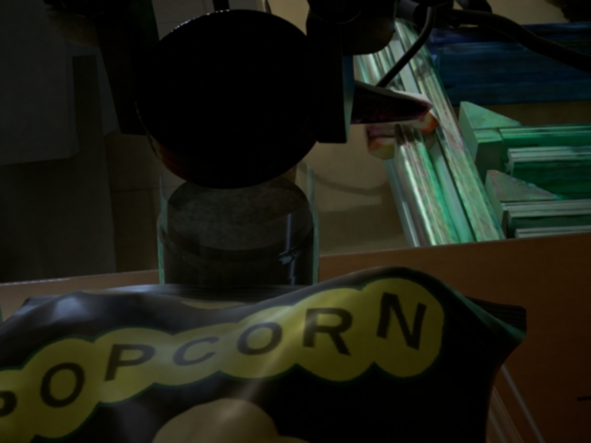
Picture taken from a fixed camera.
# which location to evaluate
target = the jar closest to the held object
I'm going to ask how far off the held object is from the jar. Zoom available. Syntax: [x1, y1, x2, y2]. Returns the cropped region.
[60, 0, 370, 310]
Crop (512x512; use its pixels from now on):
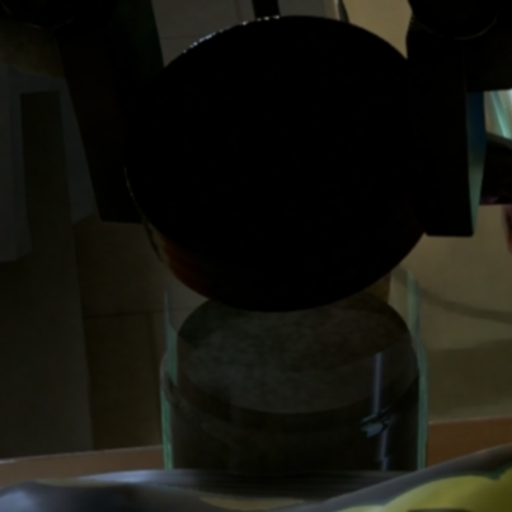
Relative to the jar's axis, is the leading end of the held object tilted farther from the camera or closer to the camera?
farther
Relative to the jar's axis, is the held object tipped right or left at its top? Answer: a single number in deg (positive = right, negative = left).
-9.2
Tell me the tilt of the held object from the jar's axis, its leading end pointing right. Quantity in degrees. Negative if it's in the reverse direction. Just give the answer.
9.2
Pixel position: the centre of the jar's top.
(293, 342)
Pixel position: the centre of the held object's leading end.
(291, 186)
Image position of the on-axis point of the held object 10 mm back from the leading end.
(279, 144)
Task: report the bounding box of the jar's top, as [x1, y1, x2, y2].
[175, 277, 412, 413]
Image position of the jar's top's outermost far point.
(292, 276)
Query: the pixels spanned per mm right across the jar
6.5
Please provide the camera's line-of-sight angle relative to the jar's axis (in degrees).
54.9°
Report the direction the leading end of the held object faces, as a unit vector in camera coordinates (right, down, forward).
[0.13, 0.53, 0.84]
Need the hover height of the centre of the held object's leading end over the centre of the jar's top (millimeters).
28.3 mm
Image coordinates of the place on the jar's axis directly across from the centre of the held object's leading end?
(290, 184)
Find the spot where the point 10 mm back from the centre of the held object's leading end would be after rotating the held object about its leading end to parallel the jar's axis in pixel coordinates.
(290, 126)
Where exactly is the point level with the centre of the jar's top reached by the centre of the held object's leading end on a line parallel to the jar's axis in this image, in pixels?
(294, 344)
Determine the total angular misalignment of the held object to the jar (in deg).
23.7°
